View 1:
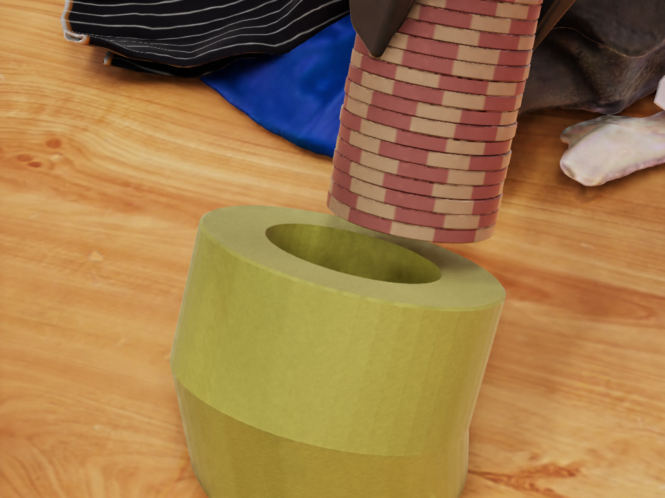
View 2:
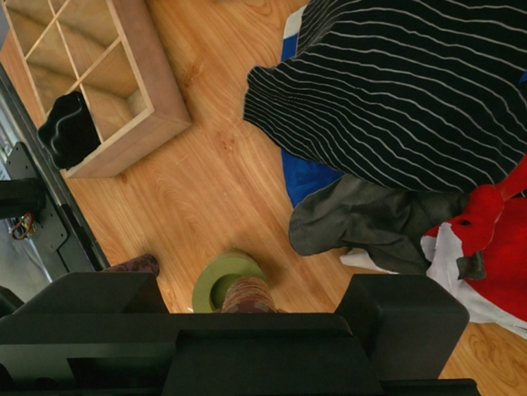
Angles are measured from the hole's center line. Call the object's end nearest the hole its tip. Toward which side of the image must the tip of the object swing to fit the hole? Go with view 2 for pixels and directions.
Left
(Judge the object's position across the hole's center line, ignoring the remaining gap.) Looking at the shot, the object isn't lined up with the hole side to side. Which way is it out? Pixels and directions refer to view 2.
Right
